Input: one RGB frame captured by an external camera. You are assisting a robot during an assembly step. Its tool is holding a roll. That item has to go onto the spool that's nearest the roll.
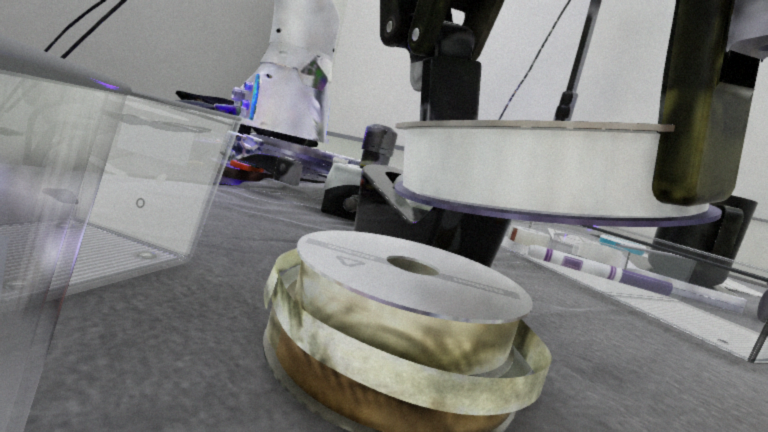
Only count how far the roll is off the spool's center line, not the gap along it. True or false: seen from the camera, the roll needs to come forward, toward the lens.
False

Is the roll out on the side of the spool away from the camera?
No

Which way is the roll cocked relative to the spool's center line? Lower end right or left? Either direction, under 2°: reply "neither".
right
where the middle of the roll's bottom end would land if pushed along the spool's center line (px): (503, 302)

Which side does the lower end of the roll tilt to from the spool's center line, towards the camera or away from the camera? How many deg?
5° away
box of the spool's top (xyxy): [297, 230, 532, 319]
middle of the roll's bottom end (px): (535, 196)
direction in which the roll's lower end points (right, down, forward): [-0.04, 0.98, 0.20]
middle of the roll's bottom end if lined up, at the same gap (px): (437, 172)
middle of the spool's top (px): (413, 264)
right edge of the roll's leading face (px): (700, 207)
